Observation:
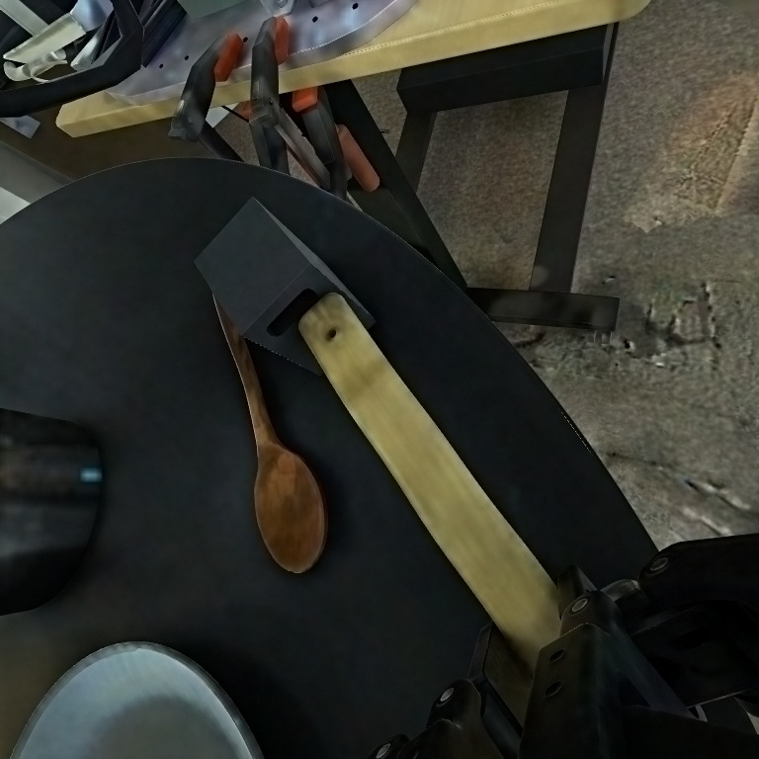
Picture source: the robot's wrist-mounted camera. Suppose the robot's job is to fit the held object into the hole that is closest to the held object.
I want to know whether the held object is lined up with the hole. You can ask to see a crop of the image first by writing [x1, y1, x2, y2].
[210, 210, 480, 480]
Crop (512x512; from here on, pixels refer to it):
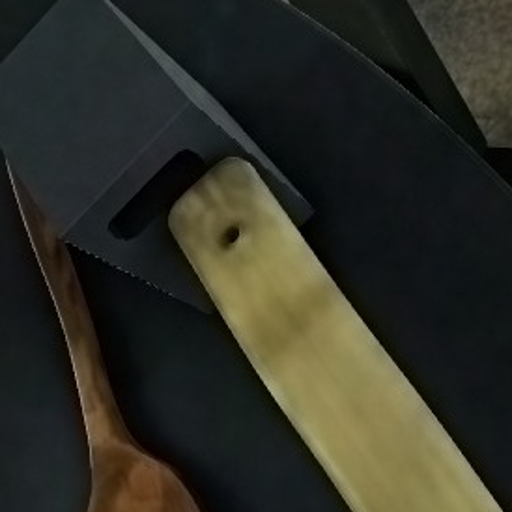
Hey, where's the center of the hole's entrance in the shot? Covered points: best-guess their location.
(156, 196)
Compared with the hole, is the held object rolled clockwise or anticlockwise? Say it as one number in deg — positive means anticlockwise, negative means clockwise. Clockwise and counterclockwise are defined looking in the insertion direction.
-1
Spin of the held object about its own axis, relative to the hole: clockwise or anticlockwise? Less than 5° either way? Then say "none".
none
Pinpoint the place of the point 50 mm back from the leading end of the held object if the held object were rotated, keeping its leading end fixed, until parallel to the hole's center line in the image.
(317, 327)
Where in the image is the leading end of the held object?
(202, 184)
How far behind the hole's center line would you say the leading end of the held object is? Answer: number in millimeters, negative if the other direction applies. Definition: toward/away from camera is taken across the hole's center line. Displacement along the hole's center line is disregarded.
3.8
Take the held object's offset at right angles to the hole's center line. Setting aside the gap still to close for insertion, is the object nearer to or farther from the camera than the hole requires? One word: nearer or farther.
farther
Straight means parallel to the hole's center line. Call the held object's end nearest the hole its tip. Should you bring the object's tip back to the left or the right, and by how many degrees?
The left, 3°
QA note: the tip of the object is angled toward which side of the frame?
Right
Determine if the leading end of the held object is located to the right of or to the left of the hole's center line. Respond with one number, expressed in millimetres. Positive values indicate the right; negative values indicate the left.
10.4
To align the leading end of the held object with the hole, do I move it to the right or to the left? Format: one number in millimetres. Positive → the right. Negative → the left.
-10.4
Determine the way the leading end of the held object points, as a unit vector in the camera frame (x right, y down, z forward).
[-0.51, -0.72, 0.48]
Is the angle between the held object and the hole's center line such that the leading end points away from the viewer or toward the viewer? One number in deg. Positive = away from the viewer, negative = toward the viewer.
-1
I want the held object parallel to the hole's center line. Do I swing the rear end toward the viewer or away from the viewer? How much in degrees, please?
Toward, 1°
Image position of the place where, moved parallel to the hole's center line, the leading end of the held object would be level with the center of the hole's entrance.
(197, 178)
